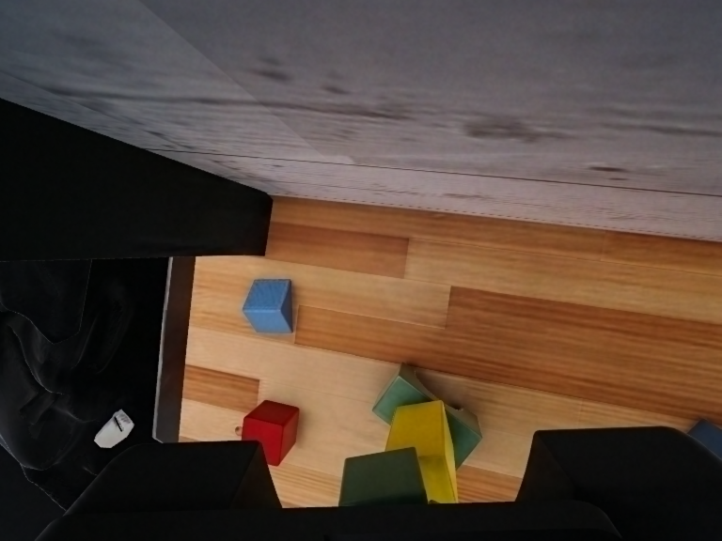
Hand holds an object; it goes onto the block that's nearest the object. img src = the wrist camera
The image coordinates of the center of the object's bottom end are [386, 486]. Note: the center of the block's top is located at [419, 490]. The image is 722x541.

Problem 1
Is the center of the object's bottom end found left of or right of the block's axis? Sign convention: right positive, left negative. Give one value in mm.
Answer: -13.8
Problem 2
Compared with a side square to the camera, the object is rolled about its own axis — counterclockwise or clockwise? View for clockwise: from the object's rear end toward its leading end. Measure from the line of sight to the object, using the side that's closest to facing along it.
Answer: Counterclockwise
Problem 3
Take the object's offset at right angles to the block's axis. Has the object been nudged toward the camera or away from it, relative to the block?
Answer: Toward it
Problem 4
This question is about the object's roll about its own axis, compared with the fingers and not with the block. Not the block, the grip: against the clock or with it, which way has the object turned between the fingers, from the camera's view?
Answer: against
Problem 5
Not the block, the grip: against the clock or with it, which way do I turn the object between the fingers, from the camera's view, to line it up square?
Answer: with
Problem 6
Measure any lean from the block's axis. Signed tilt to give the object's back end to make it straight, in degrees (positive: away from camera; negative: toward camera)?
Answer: +3°
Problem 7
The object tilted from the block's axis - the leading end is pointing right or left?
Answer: Left
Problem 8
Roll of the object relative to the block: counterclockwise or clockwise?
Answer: Clockwise
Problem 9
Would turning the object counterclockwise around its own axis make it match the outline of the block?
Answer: Yes
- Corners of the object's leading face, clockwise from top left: [344, 457], [415, 444], [428, 514], [357, 526]
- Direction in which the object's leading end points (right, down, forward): [0.03, -0.02, 1.00]
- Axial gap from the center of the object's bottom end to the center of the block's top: 14.4 mm
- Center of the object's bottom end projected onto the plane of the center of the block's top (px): [390, 465]
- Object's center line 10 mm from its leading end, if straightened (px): [382, 502]
